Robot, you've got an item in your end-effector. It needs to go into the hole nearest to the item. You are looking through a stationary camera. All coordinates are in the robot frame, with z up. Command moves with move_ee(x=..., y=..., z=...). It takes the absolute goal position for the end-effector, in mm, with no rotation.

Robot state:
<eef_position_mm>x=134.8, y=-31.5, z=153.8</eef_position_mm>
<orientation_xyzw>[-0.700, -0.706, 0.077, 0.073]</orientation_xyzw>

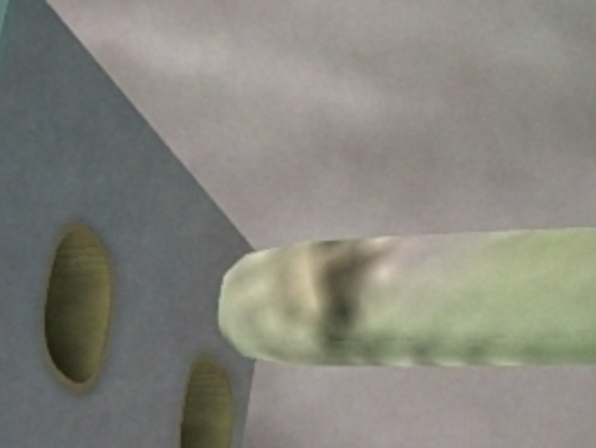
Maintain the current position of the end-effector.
move_ee(x=134.8, y=-31.5, z=153.8)
